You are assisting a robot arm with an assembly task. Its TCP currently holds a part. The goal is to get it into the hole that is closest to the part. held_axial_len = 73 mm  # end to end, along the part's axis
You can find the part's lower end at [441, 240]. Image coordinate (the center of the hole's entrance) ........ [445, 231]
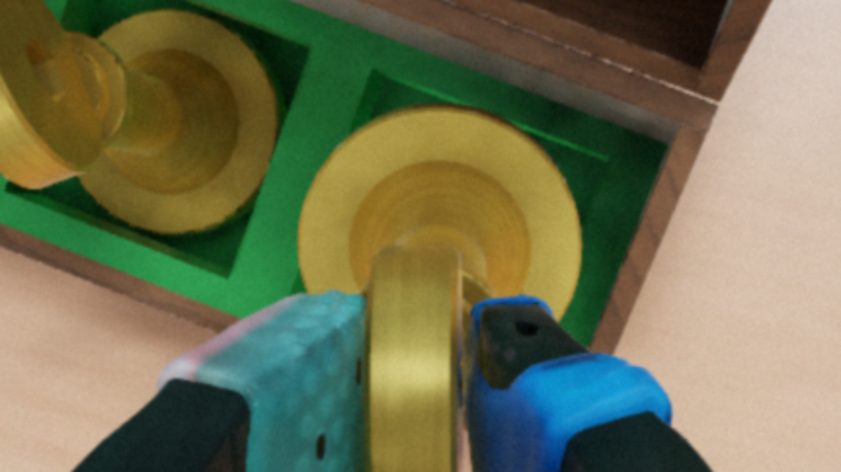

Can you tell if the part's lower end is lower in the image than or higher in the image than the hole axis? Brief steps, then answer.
Leading end at [441, 240], hole at [445, 231]
Gap along the axis ≈ 29.5 mm
Pushed straight in, it lands at [466, 241]
Its miss has a component of 10.4 px toward the bottom of the picture
Scale that way ≈ 5.88 px/mm
Offset = 10.4 / 5.88 = 1.8 mm
Answer: lower

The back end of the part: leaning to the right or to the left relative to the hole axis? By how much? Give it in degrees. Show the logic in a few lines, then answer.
Leading end at [441, 240]
50 mm back along its center line: [424, 357]
If it were straight, that would be at [371, 239]
The difference has a component of 48.5 px to the right
At about 9.52 px/mm, that's 48.5 / 9.52 = 5.1 mm
Its back end leans asin(5.1 / 50) = 6° that way, so its leading end points to the left
Answer: right, 6°

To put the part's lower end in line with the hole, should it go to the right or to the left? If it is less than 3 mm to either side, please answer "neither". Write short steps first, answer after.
Leading end at [441, 240], hole at [445, 231]
Gap along the axis ≈ 29.5 mm
Pushed straight in, it lands at [466, 241]
Its miss has a component of 21.5 px to the right
Scale that way ≈ 5.81 px/mm
Offset = 21.5 / 5.81 = 3.7 mm
Answer: left

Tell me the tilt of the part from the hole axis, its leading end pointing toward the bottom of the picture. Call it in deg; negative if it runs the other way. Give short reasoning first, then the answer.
Leading end at [441, 240]
50 mm back along its center line: [424, 357]
If it were straight, that would be at [371, 239]
The difference has a component of 118.9 px toward the bottom of the picture
At about 9.62 px/mm, that's 118.9 / 9.62 = 12.4 mm
Its back end leans asin(12.4 / 50) = 14° that way, so its leading end points toward the top of the picture
Answer: -14

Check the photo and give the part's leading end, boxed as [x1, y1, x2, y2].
[304, 102, 578, 369]
